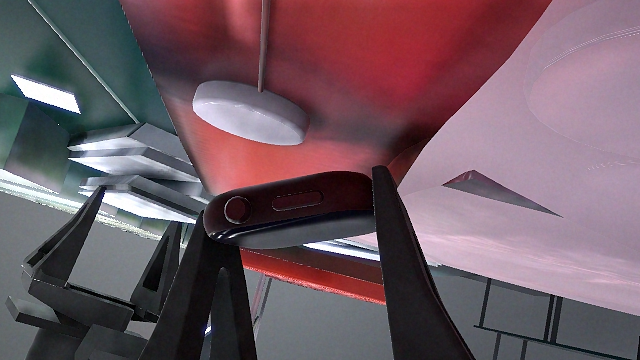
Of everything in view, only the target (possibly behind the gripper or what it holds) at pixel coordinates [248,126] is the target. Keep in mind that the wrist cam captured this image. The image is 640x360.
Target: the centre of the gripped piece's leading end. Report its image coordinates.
x=299, y=191
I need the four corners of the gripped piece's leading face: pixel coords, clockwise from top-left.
x=197, y=192, x=359, y=161, x=386, y=190, x=256, y=213
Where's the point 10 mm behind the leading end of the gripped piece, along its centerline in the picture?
x=303, y=229
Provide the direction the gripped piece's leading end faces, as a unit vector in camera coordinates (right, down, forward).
[-0.12, -0.97, 0.23]
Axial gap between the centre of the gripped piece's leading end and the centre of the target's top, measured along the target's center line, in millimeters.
12.3 mm
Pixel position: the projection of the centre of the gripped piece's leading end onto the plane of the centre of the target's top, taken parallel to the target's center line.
x=311, y=147
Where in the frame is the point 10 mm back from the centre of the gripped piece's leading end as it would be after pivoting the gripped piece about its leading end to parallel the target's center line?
x=289, y=228
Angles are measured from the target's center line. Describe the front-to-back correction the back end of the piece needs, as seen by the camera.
Leaning away from the camera
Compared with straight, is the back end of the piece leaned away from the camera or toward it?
Toward the camera
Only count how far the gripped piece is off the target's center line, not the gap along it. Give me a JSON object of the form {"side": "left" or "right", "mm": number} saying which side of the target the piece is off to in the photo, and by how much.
{"side": "right", "mm": 17.2}
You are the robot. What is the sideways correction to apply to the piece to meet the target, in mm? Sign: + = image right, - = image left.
-17.2 mm
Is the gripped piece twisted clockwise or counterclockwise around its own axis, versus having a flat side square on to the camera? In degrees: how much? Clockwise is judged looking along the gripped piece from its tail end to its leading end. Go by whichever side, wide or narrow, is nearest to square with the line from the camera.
Counterclockwise, 17 deg
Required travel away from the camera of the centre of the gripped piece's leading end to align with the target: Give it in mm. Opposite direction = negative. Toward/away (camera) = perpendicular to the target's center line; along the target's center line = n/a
-3.1
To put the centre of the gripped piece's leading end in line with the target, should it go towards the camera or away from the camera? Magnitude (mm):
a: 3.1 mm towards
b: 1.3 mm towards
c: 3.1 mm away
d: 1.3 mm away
a
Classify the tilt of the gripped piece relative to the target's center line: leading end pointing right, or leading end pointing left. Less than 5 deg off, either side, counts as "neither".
Left
